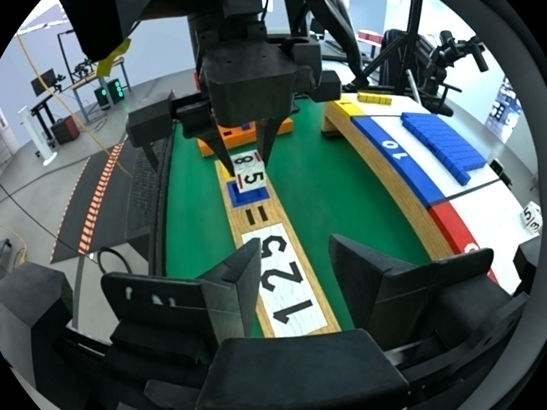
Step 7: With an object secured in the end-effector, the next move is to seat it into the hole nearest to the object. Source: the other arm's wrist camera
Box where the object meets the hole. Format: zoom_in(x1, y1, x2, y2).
zoom_in(190, 130, 290, 230)
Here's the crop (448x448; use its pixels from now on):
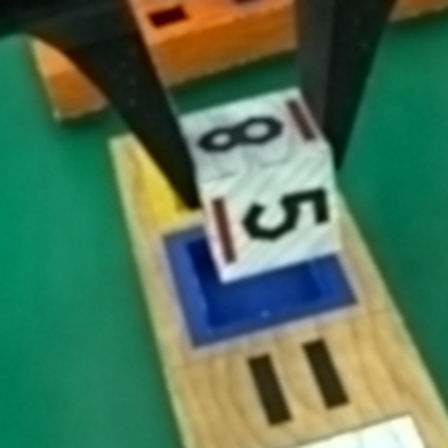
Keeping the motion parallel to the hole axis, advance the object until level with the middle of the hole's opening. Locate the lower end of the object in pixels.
[274, 272]
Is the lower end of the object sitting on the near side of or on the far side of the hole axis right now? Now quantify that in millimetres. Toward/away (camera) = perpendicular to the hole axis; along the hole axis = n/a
2.6 mm to the near side
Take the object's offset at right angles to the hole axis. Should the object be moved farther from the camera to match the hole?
Yes
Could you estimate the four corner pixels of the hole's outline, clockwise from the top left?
[184, 243], [296, 214], [331, 294], [210, 327]
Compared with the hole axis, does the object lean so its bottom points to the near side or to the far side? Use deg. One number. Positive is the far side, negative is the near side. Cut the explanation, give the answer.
-5
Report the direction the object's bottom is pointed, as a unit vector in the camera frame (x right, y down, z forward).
[0.07, 0.70, 0.71]
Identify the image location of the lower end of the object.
[268, 230]
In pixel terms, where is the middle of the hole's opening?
[255, 267]
